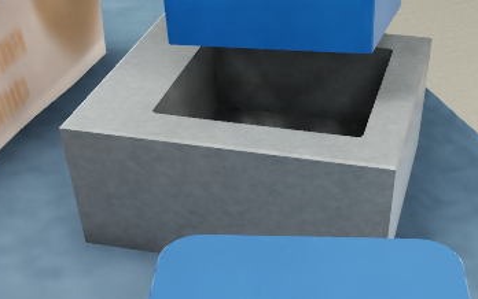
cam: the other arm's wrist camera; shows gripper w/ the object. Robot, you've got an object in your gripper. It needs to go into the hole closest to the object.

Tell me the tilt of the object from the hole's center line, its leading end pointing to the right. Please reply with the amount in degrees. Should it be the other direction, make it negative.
2
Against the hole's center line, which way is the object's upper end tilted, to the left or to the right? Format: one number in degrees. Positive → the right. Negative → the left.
-2
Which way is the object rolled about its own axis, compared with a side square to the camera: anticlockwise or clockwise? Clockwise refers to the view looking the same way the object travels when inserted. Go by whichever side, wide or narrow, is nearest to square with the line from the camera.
Clockwise
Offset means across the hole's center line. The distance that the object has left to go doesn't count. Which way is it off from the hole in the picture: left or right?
Right
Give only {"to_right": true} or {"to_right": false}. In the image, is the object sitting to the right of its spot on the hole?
{"to_right": true}
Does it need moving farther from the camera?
No.
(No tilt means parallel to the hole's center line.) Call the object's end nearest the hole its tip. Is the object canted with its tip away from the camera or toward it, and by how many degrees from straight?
Tip toward the camera, 7°
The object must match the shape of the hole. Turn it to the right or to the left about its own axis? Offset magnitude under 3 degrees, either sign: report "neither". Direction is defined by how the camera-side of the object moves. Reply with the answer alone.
neither
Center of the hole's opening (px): [279, 78]
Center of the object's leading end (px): [291, 23]
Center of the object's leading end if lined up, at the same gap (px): [279, 49]
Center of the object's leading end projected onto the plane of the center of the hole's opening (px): [291, 52]
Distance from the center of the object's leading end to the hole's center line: 21.2 mm
